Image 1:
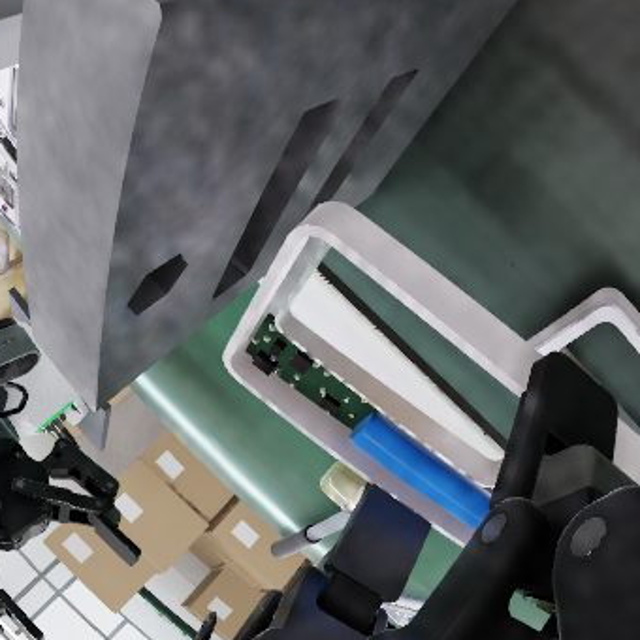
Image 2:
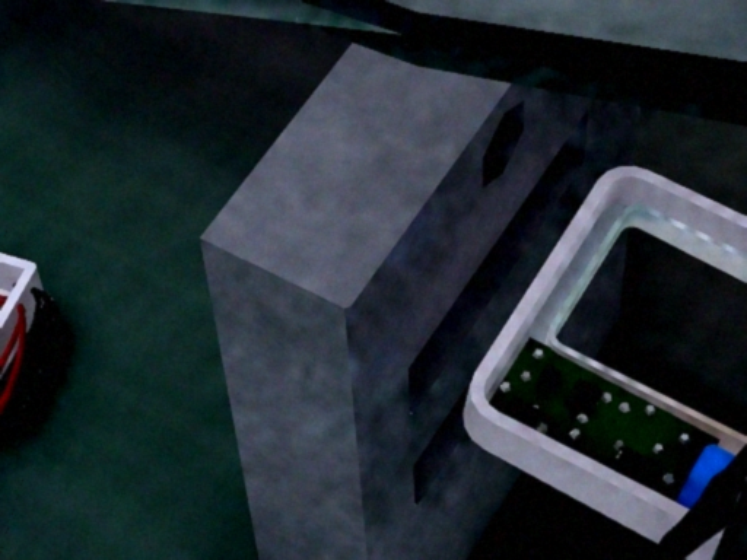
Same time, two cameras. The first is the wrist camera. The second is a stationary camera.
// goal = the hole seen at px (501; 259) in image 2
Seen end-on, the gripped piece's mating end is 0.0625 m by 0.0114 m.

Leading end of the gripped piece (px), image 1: (262,289)
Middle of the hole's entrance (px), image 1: (269,211)
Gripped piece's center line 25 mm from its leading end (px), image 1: (348,353)
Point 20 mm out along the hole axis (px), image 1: (330,268)
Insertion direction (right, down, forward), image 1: [-0.73, -0.68, 0.07]
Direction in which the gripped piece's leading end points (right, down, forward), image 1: [-0.80, -0.60, 0.00]
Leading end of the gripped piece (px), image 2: (533,289)
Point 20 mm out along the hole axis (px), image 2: (595,303)
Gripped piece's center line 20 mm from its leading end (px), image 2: (631,340)
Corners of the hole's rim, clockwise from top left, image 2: (588,108), (584,162), (410,417), (408,368)
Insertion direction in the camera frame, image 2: [-0.85, -0.41, 0.32]
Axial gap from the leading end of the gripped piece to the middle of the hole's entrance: 12 mm
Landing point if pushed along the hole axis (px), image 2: (476,262)
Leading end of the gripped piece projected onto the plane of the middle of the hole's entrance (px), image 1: (227,255)
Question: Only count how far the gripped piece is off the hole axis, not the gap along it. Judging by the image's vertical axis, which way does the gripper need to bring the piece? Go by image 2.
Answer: Up
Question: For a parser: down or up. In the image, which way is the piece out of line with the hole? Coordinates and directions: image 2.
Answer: down
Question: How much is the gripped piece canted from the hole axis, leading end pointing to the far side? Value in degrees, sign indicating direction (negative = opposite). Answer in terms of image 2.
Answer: -7
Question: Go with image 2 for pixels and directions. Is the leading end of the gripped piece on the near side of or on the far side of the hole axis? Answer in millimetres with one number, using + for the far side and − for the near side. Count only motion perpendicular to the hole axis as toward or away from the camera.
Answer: -14
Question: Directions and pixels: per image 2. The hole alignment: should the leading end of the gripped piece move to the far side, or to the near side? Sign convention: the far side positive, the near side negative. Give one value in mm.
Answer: 14
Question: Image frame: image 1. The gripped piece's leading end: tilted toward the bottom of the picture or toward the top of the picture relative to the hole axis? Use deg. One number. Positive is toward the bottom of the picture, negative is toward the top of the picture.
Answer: 6
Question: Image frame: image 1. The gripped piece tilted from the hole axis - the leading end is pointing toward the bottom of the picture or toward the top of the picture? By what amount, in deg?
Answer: 6° down
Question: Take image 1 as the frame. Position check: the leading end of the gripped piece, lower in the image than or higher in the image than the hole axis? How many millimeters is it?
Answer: 14 mm lower
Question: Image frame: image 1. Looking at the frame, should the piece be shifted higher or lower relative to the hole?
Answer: Higher
